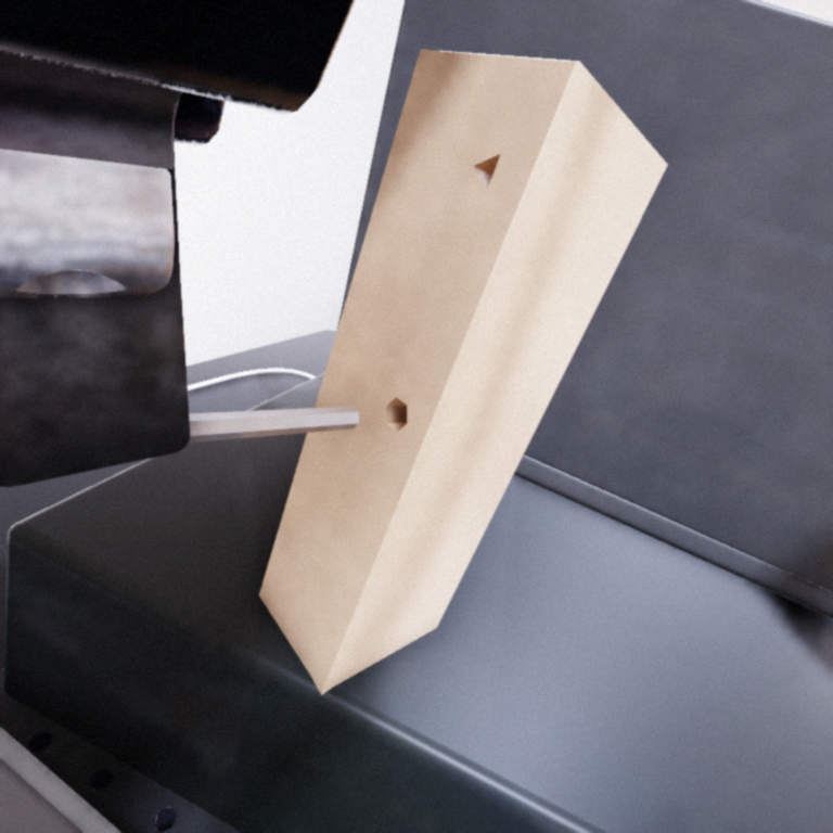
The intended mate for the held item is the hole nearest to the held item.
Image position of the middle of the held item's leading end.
[353, 417]

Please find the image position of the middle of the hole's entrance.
[396, 414]

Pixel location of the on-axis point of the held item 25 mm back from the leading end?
[222, 425]

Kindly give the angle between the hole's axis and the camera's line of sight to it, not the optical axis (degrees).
45°

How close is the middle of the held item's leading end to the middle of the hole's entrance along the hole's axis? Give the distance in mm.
15.4 mm

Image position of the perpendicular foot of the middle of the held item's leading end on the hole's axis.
[341, 417]

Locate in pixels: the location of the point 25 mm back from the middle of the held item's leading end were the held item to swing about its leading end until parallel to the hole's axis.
[228, 424]

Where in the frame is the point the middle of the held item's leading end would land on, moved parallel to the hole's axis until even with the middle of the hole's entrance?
[408, 414]

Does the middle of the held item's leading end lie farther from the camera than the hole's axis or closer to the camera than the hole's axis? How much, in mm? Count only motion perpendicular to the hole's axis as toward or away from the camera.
Closer, 3.7 mm

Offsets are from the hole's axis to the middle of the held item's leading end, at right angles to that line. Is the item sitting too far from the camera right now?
No

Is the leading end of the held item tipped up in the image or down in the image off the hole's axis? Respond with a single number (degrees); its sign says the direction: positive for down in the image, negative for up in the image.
0

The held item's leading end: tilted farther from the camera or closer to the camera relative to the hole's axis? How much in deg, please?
Closer, 6°

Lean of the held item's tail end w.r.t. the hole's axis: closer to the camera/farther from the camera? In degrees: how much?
Farther, 6°

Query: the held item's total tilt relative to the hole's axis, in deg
6°
